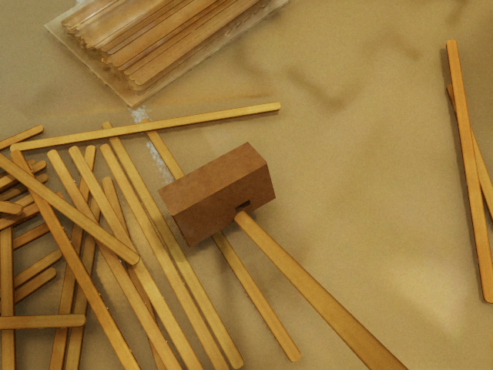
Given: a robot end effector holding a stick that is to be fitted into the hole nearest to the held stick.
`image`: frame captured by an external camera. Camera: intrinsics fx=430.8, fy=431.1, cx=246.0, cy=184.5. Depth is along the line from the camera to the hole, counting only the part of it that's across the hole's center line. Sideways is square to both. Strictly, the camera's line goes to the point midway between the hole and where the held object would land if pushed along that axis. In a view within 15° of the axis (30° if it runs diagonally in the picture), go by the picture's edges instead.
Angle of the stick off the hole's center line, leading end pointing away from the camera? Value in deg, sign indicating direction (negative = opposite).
25

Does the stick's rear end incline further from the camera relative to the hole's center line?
No

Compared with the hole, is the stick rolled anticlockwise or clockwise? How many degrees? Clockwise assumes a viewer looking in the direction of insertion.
Anticlockwise, 16 deg
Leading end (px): (238, 215)
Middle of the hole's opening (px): (242, 205)
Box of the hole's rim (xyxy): [234, 199, 250, 212]
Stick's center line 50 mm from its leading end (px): (296, 274)
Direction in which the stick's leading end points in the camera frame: [-0.32, -0.25, 0.92]
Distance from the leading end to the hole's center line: 3.3 mm
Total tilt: 25 deg
